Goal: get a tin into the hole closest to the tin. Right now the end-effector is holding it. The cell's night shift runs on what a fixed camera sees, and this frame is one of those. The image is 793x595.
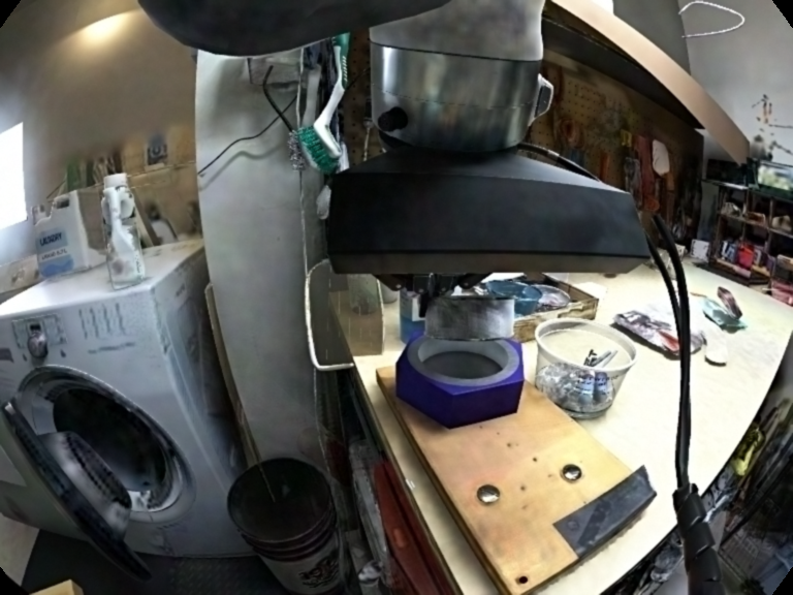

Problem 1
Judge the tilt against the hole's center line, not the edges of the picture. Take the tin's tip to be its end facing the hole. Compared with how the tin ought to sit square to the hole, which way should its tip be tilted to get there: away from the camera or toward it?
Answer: Away from the camera
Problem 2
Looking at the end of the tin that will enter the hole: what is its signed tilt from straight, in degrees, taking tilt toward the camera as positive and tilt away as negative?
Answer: 18°
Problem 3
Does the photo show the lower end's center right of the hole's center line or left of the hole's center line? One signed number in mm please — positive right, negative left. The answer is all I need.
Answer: +3.4
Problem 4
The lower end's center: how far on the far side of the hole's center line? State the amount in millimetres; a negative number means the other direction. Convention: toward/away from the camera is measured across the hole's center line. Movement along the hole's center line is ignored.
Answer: +4.8
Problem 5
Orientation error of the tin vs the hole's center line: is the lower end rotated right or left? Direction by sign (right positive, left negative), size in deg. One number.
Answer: +4
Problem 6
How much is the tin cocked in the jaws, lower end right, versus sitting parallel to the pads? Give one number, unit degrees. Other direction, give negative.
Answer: -1
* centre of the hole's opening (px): (463, 353)
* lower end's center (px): (469, 334)
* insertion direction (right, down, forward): [0.01, 0.94, 0.35]
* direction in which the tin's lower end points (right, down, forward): [0.00, 1.00, 0.04]
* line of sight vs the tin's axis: 82°
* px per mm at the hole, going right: 1.1
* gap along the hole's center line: 18.2 mm
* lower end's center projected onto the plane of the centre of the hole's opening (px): (467, 351)
